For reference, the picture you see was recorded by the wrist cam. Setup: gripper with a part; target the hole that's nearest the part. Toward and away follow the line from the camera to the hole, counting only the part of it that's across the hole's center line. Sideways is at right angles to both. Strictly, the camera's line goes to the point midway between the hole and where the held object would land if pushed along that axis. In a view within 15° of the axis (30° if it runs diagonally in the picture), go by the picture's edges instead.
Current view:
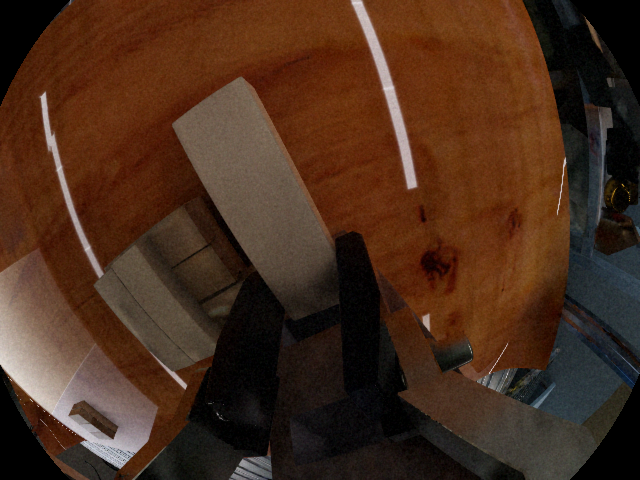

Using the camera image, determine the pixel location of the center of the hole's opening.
(310, 321)
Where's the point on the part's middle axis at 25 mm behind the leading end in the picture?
(289, 241)
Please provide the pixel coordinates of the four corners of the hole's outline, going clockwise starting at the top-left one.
(281, 321), (335, 296), (345, 320), (283, 348)
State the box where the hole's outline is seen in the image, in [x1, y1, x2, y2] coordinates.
[281, 296, 345, 348]
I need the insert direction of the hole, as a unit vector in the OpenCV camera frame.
[0.42, 0.82, 0.38]
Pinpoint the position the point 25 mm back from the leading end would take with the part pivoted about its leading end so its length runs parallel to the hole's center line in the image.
(290, 241)
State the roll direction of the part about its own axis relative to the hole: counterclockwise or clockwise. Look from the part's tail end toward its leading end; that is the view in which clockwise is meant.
clockwise
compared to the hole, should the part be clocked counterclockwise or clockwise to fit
counterclockwise
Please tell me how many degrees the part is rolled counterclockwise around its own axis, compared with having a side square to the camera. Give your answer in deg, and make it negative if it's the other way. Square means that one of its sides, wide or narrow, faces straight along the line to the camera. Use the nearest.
-16
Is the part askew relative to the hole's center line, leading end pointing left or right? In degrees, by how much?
1° right
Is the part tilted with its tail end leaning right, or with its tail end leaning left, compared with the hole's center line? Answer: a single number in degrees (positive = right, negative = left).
-1
